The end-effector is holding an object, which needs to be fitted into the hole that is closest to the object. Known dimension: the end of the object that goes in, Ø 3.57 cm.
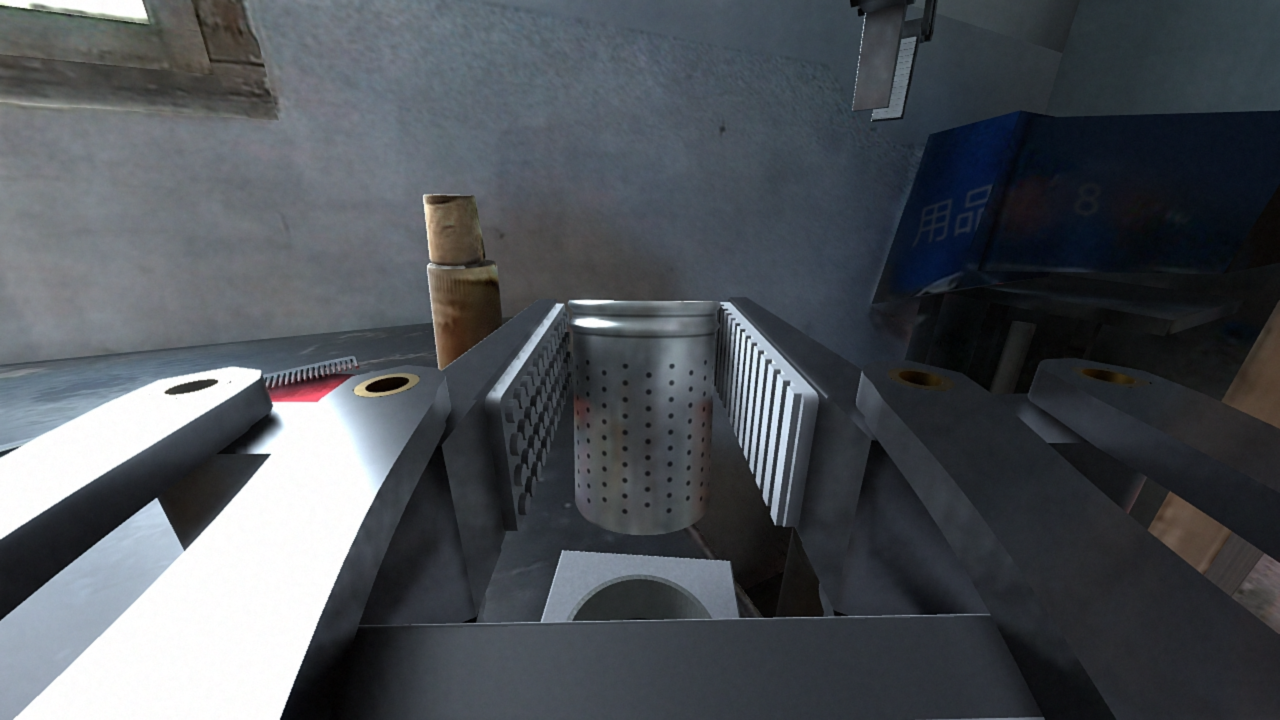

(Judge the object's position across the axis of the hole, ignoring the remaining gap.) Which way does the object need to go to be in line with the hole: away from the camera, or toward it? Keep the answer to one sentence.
It needs to go toward the camera.
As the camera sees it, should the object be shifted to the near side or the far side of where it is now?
the near side
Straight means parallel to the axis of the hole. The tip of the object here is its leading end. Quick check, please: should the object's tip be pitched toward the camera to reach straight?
No
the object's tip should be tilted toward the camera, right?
no
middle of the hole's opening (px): (639, 643)
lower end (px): (642, 502)
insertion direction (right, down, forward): [-0.01, 0.93, 0.37]
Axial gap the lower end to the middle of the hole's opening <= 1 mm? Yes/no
no
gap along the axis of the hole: 37 mm
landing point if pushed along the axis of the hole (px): (640, 599)
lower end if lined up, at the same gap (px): (642, 540)
